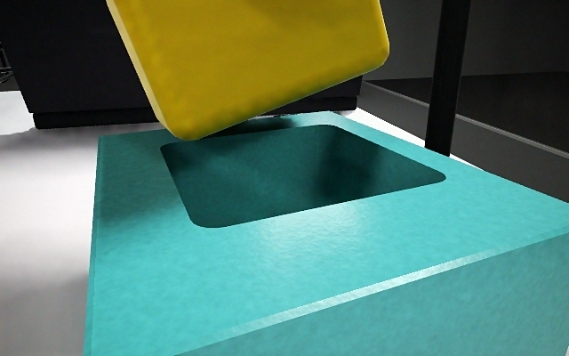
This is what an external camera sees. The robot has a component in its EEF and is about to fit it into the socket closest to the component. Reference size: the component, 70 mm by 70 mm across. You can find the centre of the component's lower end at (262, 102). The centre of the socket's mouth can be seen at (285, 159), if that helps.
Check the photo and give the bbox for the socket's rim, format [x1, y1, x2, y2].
[157, 123, 456, 233]
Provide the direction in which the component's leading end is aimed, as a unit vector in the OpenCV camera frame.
[0.32, 0.90, 0.30]
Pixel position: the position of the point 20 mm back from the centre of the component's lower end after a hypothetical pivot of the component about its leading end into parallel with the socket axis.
(259, 42)
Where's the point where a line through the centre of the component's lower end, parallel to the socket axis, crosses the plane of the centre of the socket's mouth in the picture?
(263, 140)
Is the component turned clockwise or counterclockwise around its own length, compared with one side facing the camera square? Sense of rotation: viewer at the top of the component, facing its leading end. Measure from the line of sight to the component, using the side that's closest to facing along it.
Counterclockwise
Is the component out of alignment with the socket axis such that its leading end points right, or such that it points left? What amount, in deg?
17 deg right
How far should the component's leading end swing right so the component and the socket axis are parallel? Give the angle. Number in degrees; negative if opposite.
-17
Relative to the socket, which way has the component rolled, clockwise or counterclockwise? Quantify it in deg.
1 deg clockwise
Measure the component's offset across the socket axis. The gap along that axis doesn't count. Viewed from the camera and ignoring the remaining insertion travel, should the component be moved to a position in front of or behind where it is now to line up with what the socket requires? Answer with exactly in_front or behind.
in_front
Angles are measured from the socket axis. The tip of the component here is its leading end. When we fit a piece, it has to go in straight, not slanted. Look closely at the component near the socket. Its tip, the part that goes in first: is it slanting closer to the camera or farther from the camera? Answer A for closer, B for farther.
A
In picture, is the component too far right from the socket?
No
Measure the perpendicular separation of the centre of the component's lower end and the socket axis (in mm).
23.7
